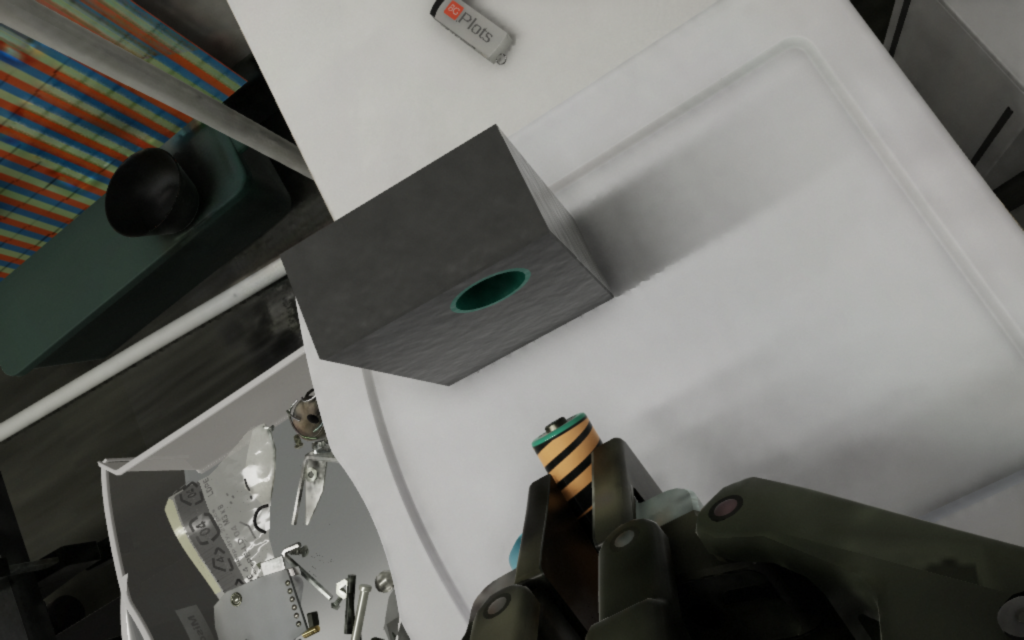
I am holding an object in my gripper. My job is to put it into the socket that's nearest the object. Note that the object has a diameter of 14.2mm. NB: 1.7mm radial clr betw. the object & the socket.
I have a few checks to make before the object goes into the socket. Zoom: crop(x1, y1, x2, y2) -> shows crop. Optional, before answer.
crop(350, 160, 700, 510)
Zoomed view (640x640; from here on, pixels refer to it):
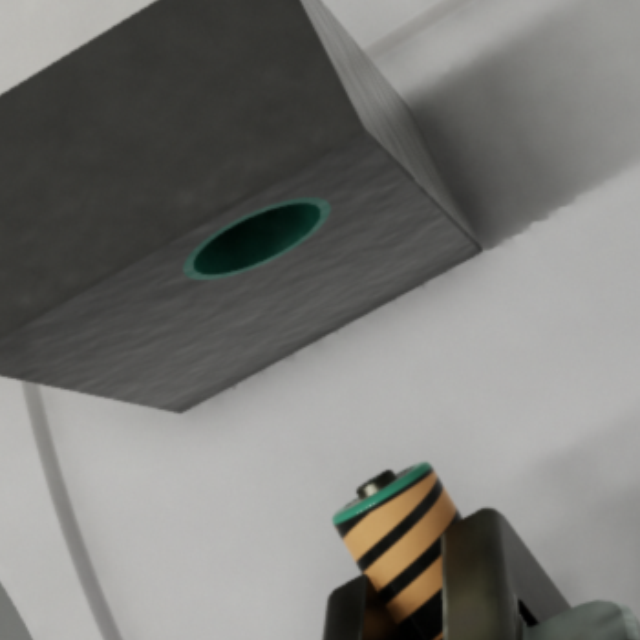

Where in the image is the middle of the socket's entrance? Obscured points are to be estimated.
(257, 239)

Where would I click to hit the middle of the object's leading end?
(372, 478)

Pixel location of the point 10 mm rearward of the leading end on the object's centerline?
(414, 549)

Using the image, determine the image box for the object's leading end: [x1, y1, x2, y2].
[326, 451, 419, 506]

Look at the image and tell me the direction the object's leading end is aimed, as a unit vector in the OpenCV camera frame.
[-0.51, -0.86, 0.08]

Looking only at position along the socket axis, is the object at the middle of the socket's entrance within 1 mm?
No

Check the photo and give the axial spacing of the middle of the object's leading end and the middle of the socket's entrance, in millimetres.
33.0 mm

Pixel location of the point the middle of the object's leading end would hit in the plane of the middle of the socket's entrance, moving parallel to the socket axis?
(265, 249)

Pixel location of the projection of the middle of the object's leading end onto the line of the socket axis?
(367, 475)

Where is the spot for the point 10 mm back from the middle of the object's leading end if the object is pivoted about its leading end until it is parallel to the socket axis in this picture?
(407, 553)

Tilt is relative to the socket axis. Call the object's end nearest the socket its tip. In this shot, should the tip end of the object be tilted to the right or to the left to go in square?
It should be tilted to the right.

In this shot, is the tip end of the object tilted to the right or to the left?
It's tilted to the left.

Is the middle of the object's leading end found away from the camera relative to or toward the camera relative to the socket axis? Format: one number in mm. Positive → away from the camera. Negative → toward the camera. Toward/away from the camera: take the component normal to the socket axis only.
4.7

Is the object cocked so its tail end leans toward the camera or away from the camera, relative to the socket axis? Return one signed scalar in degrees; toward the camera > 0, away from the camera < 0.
-12

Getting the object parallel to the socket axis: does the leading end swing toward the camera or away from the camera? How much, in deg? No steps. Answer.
Away, 12°
